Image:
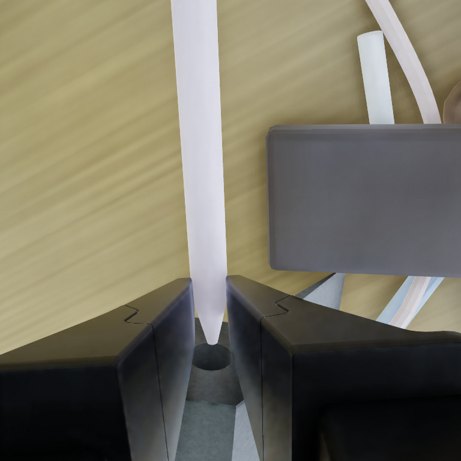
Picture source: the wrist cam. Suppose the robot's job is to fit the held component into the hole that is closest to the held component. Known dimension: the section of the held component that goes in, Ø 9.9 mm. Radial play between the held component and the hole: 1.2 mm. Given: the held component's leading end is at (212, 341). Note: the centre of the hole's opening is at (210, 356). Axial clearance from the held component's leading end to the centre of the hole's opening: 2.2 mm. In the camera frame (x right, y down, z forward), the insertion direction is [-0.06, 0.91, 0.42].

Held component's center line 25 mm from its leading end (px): (208, 263)
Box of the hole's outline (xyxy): [188, 343, 232, 370]
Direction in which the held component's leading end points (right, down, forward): [0.03, 0.92, 0.39]
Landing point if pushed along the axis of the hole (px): (212, 348)
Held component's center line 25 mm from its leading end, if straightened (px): (216, 265)

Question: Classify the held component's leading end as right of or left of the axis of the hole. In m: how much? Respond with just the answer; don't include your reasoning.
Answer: 0.0003 m right

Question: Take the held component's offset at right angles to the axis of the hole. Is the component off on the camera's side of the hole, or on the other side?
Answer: the other side

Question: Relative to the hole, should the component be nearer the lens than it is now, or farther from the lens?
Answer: Nearer

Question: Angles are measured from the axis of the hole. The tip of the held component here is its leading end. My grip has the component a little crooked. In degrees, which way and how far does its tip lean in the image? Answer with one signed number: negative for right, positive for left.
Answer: -5°

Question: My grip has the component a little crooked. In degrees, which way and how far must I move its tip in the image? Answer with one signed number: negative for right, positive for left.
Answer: 5°

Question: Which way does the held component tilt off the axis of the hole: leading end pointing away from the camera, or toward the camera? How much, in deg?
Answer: 2 degrees toward
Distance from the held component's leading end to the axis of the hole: 0.0037 m
